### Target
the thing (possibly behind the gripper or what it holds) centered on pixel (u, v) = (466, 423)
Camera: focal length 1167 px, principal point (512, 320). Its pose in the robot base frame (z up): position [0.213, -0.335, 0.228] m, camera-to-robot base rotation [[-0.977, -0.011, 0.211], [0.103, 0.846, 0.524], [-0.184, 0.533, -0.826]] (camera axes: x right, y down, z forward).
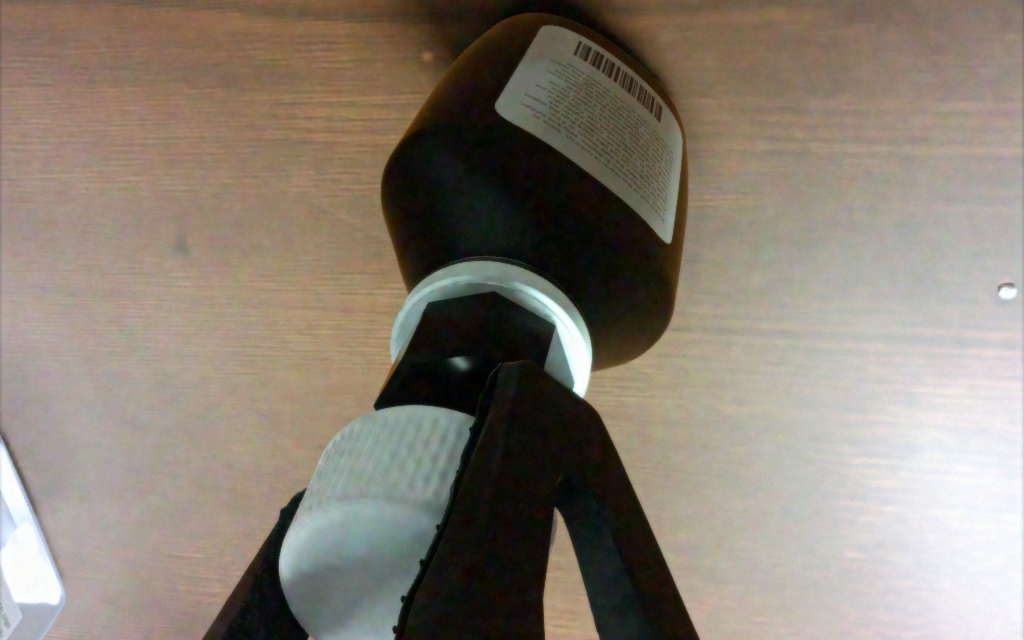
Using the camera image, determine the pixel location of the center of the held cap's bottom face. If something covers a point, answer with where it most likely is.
(435, 505)
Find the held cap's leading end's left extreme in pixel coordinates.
(318, 464)
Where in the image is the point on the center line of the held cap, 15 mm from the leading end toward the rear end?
(405, 591)
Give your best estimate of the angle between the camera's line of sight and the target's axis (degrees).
40°
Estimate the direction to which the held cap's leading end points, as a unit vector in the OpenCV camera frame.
[0.17, -0.52, 0.84]
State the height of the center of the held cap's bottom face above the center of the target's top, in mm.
13.5 mm
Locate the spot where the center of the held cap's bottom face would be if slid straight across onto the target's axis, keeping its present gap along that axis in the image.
(442, 490)
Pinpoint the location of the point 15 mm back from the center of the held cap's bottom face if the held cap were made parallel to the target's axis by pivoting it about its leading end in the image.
(403, 593)
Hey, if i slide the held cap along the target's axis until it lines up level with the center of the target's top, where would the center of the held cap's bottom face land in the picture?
(459, 437)
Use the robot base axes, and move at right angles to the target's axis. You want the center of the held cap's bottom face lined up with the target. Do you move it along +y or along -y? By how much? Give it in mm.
-y, 2.5 mm
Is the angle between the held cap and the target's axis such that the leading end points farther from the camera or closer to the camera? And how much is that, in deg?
farther, 1°
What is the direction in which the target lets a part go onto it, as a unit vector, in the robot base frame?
[0.00, 0.00, -1.00]
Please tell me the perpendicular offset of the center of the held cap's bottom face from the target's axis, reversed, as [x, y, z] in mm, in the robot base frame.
[-1.3, -2.5, 0.0]
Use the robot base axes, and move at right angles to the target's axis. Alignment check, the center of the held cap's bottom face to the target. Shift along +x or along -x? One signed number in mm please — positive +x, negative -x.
-1.3
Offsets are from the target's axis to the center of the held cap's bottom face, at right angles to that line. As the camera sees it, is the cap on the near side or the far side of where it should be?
the far side
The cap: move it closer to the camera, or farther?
Closer
